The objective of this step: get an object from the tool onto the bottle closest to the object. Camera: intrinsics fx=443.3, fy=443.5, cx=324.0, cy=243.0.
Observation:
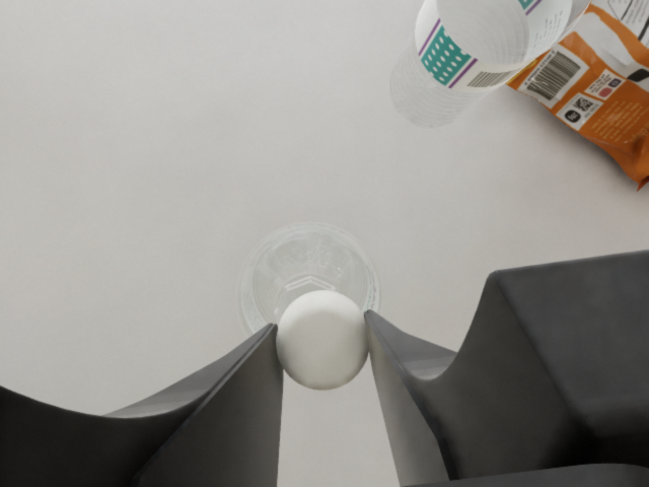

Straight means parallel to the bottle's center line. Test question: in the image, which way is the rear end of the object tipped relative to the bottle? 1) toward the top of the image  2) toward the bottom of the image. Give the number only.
2
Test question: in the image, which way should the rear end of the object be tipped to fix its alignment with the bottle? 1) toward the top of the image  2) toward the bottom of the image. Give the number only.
1
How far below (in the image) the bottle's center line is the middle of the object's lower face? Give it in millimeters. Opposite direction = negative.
5.9
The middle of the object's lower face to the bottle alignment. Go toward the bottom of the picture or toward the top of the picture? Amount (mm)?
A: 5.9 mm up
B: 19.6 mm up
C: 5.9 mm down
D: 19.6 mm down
A
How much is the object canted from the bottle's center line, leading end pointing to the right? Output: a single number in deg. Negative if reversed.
2
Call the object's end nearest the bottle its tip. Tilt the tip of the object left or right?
Left
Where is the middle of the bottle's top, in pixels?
(309, 314)
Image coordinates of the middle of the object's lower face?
(323, 334)
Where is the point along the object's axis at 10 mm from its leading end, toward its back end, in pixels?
(322, 344)
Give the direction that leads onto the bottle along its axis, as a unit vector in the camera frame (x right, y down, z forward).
[-0.03, -0.02, 1.00]
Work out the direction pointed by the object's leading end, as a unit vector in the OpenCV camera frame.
[0.02, -0.10, 0.99]
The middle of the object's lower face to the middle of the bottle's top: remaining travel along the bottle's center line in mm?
Hard to tell when looking along the axis: about 0 to 7 mm. A look from the side would settle it.
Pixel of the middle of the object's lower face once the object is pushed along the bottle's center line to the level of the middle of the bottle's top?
(322, 331)
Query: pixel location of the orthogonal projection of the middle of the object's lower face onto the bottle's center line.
(309, 316)
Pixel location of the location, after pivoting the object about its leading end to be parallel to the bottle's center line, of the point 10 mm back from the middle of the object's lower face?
(324, 341)
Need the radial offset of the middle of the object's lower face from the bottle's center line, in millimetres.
7.3
